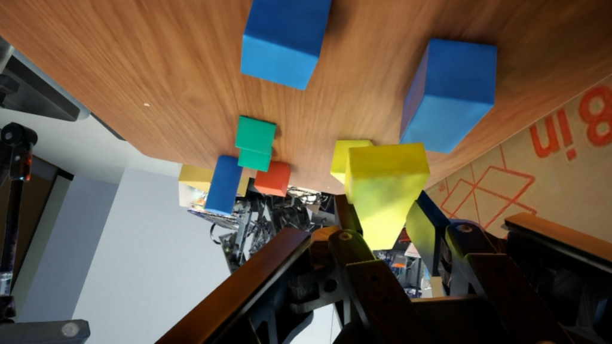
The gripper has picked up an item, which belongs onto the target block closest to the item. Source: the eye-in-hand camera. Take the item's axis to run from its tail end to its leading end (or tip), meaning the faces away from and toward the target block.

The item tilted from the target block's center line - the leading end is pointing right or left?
Left
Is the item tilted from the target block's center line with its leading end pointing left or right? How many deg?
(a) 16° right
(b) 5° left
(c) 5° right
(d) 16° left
d
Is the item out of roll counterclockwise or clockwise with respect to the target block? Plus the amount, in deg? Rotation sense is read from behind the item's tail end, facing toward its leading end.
0°
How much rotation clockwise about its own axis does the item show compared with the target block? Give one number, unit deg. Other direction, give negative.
0
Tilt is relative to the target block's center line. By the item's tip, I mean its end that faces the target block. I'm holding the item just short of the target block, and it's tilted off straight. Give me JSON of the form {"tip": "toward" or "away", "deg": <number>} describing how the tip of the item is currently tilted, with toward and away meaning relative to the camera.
{"tip": "away", "deg": 11}
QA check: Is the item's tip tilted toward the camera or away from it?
The tip is tilted 11° away from the camera.
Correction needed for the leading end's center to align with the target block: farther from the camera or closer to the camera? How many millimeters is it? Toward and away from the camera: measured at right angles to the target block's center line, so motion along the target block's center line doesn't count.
Closer, 5.4 mm
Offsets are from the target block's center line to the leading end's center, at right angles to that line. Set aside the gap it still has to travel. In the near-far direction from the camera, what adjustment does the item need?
Move it nearer the camera.
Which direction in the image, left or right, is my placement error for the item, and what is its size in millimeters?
Left, 27.1 mm
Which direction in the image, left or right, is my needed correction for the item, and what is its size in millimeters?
Right, 27.1 mm
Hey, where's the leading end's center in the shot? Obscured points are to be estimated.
(372, 194)
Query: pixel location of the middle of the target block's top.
(438, 129)
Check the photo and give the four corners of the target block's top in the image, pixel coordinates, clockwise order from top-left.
(423, 95), (496, 105), (449, 154), (396, 146)
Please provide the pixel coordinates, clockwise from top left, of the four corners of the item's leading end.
(347, 146), (423, 141), (388, 225), (339, 229)
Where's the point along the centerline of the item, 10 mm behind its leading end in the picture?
(375, 213)
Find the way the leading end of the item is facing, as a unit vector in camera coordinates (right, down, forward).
[-0.06, -0.87, 0.49]
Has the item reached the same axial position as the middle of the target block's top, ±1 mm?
No
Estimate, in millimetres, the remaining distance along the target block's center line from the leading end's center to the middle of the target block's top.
35.6 mm
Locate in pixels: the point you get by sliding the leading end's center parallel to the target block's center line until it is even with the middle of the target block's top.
(382, 128)
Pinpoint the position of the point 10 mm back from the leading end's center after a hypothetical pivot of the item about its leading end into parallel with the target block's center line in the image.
(369, 214)
